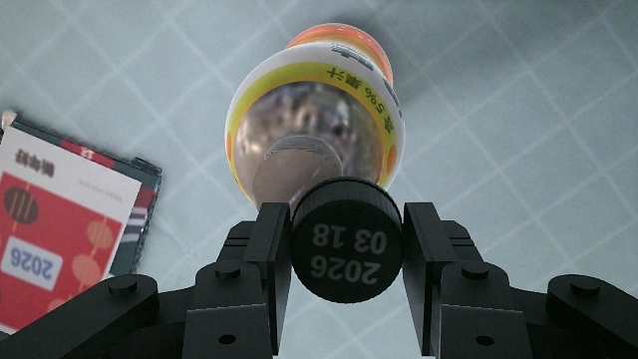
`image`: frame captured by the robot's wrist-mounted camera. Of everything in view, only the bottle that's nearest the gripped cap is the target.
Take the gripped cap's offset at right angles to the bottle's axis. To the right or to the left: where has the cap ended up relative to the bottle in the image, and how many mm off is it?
To the right, 15.8 mm
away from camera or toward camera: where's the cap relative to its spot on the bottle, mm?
away from camera, 5.1 mm
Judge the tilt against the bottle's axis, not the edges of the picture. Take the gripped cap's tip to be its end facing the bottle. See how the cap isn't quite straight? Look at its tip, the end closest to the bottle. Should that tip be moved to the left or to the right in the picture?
Right
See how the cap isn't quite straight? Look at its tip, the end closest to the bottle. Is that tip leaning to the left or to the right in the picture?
Left
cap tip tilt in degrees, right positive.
-2.6
